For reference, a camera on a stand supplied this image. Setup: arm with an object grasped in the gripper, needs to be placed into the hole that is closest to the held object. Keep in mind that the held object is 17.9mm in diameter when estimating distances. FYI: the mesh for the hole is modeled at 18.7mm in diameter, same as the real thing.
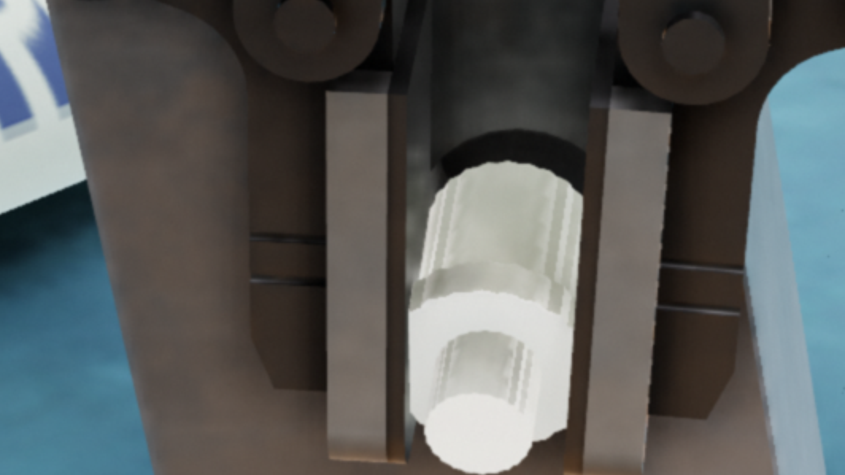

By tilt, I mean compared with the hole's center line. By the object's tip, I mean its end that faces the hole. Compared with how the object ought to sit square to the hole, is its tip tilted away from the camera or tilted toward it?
Toward it
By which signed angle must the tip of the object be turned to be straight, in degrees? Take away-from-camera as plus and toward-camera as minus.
+13°
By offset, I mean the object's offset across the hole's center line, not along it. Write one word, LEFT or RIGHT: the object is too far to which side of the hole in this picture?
LEFT
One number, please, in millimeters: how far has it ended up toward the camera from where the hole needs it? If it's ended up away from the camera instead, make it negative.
+1.9 mm
